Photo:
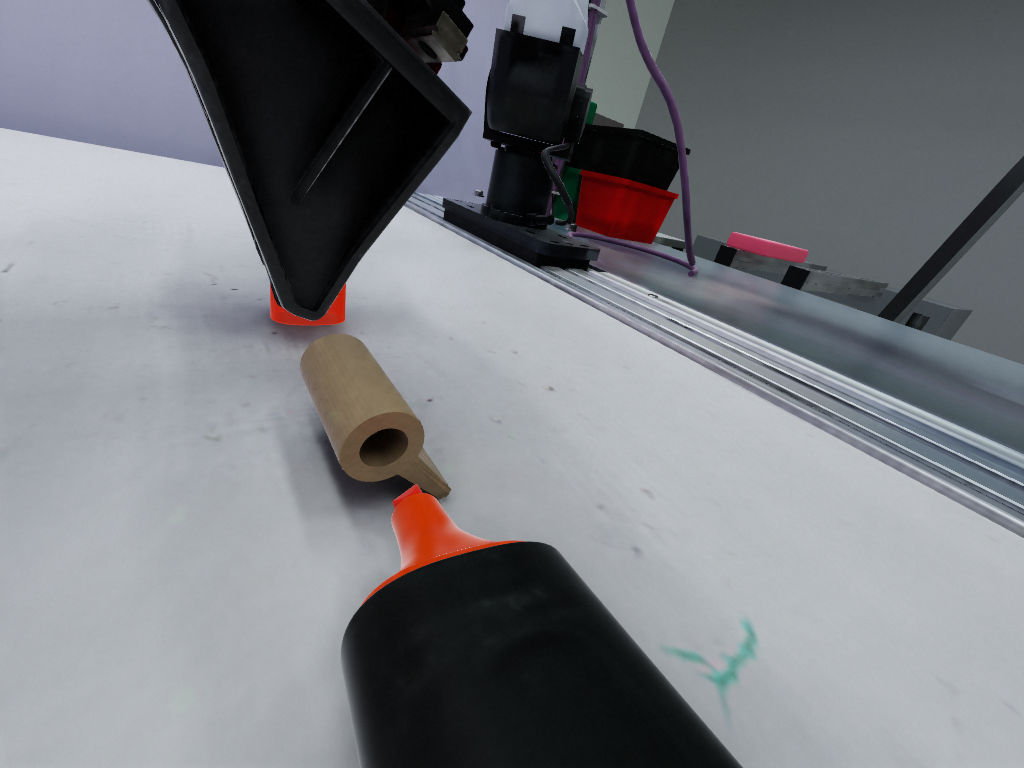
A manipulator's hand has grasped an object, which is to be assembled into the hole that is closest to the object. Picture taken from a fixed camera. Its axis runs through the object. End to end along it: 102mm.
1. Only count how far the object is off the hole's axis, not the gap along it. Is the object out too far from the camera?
Yes
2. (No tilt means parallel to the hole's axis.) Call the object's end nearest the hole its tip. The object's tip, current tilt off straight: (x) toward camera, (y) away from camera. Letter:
y
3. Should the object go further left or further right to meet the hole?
right
